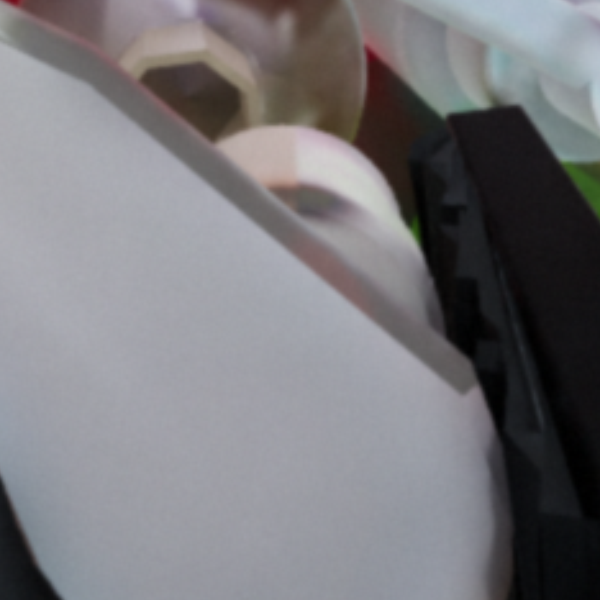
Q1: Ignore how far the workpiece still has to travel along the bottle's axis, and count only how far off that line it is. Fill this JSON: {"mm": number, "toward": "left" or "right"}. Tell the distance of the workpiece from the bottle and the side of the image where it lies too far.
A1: {"mm": 8.0, "toward": "right"}
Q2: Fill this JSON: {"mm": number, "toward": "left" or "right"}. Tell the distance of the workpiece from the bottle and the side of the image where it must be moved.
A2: {"mm": 8.0, "toward": "left"}
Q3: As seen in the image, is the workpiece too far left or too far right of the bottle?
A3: Too far right
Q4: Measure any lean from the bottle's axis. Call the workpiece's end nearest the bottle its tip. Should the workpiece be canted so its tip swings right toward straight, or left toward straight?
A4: Left
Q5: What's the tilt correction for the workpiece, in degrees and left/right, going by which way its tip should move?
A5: 5° left
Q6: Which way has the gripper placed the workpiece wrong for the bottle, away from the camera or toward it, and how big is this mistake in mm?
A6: Away from the camera, 6.3 mm.
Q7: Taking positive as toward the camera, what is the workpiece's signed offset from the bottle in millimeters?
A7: -6.3 mm
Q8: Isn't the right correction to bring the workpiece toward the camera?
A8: Yes
